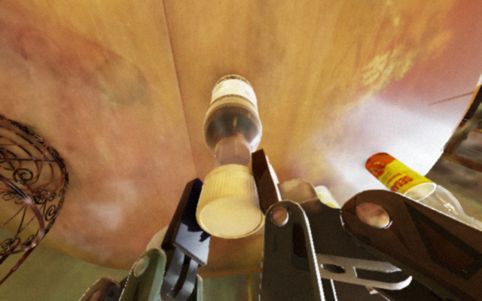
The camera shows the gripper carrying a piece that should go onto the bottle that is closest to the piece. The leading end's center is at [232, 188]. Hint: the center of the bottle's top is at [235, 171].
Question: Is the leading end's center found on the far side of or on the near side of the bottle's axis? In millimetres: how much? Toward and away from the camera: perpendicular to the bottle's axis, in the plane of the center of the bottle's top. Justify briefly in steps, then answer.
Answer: Leading end at [232, 188], bottle at [235, 171]
Gap along the axis ≈ 11.7 mm
Pushed straight on, it lands at [232, 174]
Its miss has a component of 2.4 px to the far side
Scale that way ≈ 1.23 px/mm
Offset = 2.4 / 1.23 = 2.0 mm
=> far side, 2.0 mm

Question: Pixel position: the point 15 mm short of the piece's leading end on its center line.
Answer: [232, 210]

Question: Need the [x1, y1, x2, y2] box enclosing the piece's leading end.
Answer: [203, 164, 262, 207]

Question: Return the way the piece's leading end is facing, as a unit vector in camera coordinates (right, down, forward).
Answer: [-0.04, -0.51, 0.86]

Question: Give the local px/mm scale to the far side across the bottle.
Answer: 1.2

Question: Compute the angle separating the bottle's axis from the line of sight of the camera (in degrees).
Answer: 40°

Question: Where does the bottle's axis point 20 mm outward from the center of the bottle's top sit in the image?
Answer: [236, 197]

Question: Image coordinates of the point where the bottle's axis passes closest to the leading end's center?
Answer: [235, 185]
